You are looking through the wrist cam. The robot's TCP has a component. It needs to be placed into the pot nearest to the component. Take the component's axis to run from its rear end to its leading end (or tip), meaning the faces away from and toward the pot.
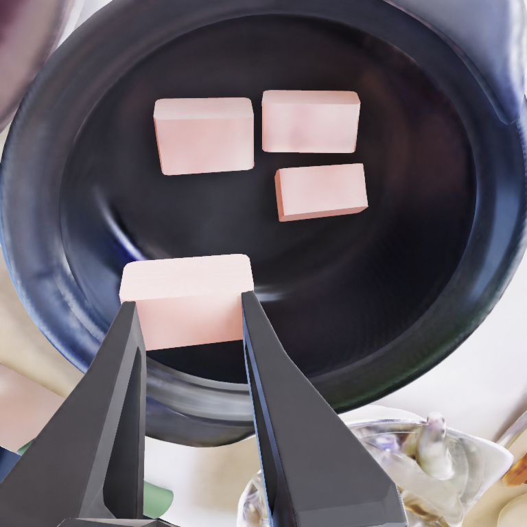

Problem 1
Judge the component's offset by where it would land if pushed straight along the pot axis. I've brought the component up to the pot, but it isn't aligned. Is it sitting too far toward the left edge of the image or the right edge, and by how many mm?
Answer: The left edge, 28.7 mm
